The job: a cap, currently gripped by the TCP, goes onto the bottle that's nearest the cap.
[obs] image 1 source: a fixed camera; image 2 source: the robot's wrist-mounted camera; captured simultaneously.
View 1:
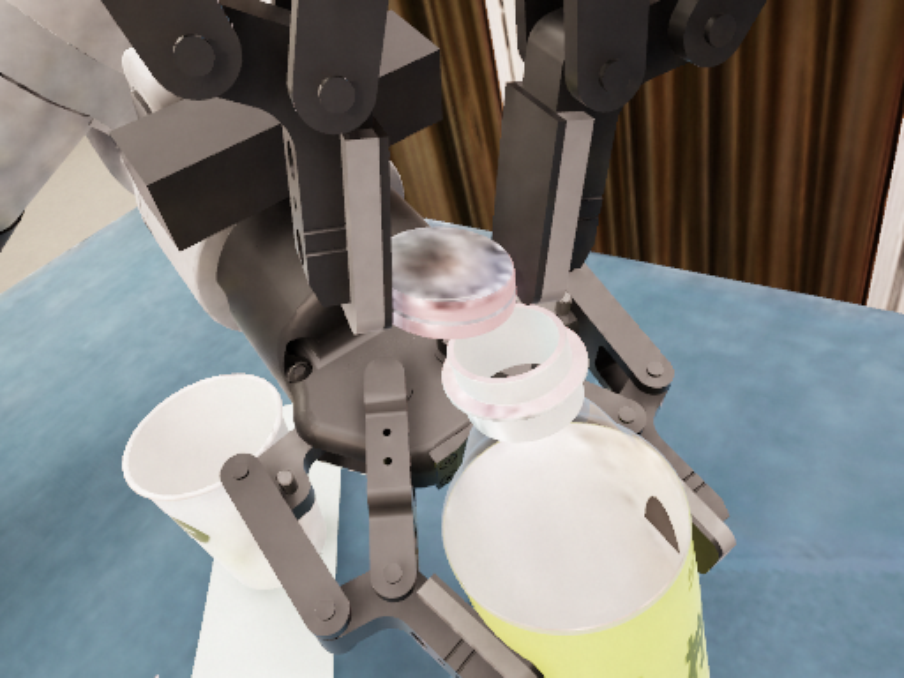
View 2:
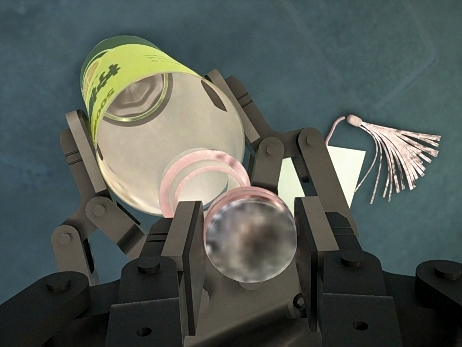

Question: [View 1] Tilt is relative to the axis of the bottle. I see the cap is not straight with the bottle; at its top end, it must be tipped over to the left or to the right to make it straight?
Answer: It must be tipped to the left.
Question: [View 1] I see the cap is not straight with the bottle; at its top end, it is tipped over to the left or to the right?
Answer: It is tipped to the right.
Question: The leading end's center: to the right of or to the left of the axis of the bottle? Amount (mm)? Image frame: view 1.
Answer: 10 mm left
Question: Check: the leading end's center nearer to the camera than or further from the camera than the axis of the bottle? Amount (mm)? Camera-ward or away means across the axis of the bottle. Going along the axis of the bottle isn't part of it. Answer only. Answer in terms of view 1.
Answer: 4 mm further
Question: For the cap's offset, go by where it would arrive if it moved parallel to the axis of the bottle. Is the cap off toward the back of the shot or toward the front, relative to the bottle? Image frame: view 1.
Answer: Toward the back
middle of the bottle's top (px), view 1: (505, 340)
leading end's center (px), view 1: (444, 295)
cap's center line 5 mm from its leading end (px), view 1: (445, 274)
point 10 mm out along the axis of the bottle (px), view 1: (497, 302)
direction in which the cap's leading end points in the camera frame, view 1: [-0.06, 0.78, 0.62]
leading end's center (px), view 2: (248, 230)
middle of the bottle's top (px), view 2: (211, 202)
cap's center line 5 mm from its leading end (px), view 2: (249, 236)
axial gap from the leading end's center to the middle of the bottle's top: 12 mm
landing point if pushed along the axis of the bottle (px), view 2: (238, 214)
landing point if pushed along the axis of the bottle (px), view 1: (457, 340)
